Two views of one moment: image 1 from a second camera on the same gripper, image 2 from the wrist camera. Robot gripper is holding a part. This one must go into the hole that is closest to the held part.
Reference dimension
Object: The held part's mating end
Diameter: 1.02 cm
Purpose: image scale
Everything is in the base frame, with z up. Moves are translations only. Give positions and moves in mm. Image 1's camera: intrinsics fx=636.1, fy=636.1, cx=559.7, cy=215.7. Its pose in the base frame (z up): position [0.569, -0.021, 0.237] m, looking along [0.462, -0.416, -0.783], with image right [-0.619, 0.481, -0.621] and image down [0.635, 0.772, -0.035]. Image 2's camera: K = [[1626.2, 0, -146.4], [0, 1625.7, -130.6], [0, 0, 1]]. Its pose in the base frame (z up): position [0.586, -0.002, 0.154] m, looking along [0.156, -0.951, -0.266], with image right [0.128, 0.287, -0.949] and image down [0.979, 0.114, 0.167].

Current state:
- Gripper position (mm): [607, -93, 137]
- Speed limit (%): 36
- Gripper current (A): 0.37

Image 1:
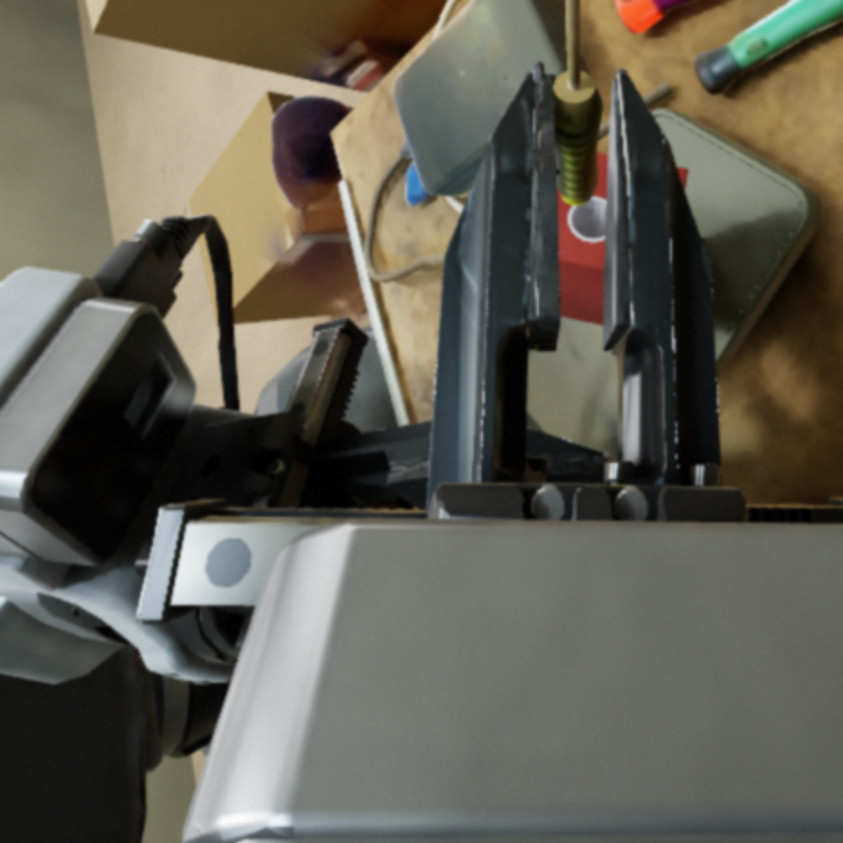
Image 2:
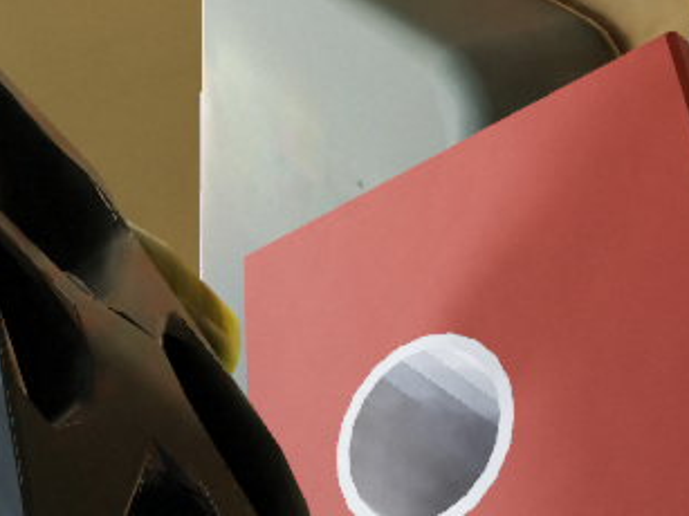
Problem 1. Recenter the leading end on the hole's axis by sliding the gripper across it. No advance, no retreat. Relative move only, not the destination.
[-3, 1, -3]

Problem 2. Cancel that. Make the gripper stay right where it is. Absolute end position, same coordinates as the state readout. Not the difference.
[607, -93, 137]
